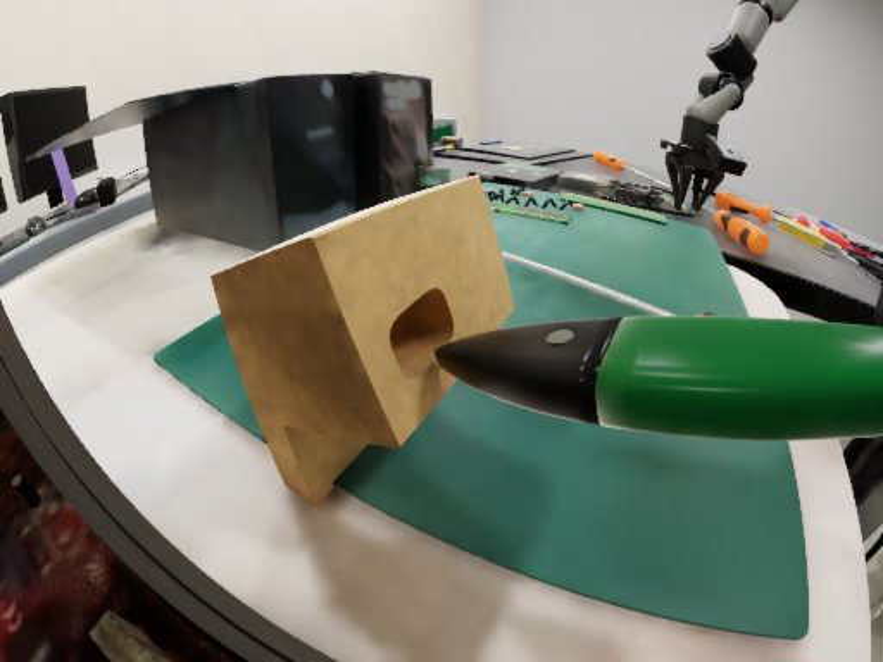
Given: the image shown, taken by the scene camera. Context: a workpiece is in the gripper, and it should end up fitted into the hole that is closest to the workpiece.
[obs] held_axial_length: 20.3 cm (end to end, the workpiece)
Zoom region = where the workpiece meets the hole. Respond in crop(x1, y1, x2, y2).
crop(320, 140, 740, 560)
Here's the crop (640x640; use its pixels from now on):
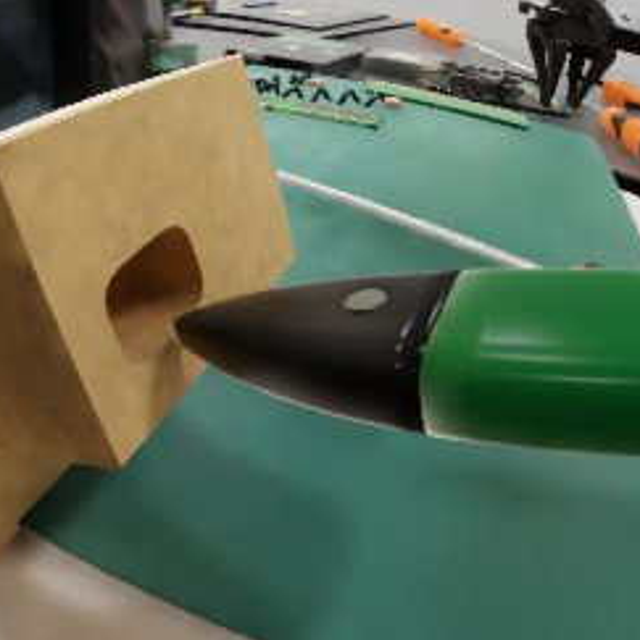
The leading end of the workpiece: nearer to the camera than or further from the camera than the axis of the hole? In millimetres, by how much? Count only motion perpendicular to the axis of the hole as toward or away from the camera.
further, 2.0 mm
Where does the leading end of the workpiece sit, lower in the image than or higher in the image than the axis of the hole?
lower
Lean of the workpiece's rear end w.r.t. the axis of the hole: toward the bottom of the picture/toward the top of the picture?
down
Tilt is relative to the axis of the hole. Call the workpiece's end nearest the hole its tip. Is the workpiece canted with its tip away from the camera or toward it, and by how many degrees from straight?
Tip away from the camera, 6°
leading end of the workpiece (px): (176, 329)
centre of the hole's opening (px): (159, 292)
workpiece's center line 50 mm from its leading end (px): (562, 353)
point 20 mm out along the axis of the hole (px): (294, 283)
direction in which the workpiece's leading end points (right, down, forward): [-0.76, -0.02, 0.65]
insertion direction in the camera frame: [-0.82, 0.05, 0.56]
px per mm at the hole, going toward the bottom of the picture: 7.3
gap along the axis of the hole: 1.1 mm
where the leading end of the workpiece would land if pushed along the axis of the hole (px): (169, 329)
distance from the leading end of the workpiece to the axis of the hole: 5.6 mm
